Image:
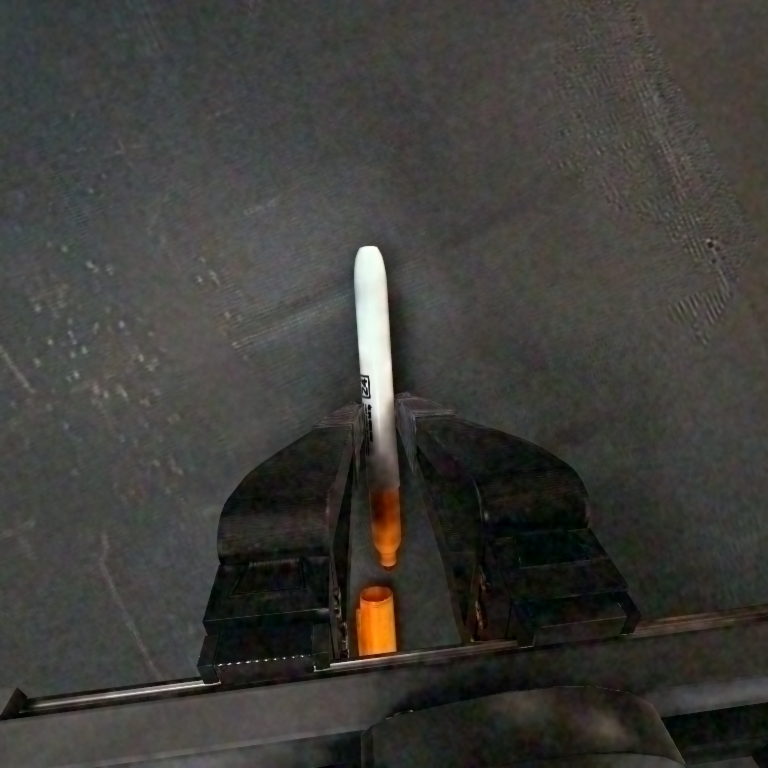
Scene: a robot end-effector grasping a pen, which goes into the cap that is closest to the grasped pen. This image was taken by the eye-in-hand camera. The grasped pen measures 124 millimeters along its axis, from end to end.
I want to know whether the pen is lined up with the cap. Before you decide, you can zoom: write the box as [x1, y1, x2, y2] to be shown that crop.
[290, 490, 430, 630]
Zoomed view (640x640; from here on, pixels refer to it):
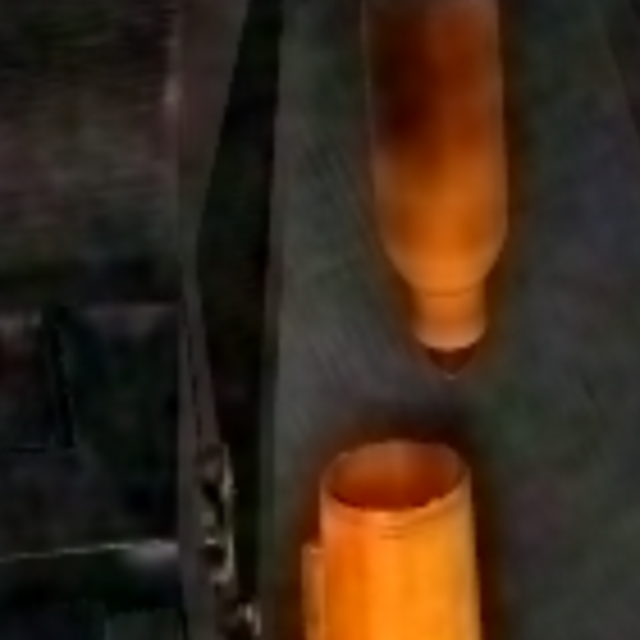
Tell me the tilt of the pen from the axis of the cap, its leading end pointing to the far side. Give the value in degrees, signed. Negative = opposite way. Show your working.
If it were straight, the pen would be seen about 65° from end-on
It's seen about 54° from end-on
Its back end leans 65 - 54 = 11° to the near side, so its leading end points to the far side
So: +11
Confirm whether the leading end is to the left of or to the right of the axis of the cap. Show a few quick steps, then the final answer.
Leading end at [452, 375], cap at [394, 473]
Gap along the axis ≈ 8.9 mm
Pushed straight in, it lands at [459, 477]
Its miss has a component of 64.5 px right
Scale that way ≈ 11.47 px/mm
Offset = 64.5 / 11.47 = 5.6 mm
So: right
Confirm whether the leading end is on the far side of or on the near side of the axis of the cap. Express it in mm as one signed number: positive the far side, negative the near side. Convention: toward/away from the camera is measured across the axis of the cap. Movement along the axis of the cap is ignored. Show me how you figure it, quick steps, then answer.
Leading end at [452, 375], cap at [394, 473]
Gap along the axis ≈ 8.9 mm
Pushed straight in, it lands at [459, 477]
Its miss has a component of 9.1 px to the near side
Scale that way ≈ 5.95 px/mm
Offset = 9.1 / 5.95 = 1.5 mm
So: -1.5
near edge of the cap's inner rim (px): [395, 508]
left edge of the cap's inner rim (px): [329, 478]
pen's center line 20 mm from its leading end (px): [439, 165]
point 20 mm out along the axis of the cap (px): [380, 245]
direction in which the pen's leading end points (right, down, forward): [0.06, 0.98, 0.19]
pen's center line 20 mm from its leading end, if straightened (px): [438, 145]
